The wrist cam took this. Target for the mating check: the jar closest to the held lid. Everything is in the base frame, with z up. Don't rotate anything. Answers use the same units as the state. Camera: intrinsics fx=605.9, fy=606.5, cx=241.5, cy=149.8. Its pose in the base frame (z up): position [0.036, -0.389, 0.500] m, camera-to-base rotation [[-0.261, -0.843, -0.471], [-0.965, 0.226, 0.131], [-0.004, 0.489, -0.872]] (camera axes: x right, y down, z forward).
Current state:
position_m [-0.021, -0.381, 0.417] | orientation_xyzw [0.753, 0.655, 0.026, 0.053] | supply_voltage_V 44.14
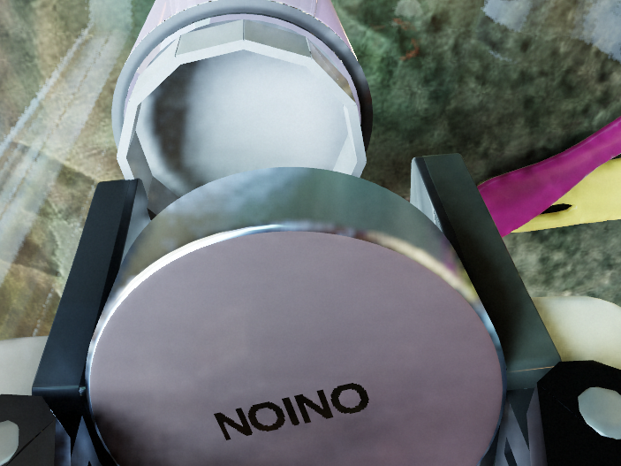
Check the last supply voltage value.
44.14 V
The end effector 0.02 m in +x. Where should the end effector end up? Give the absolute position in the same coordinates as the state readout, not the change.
[-0.001, -0.381, 0.417]
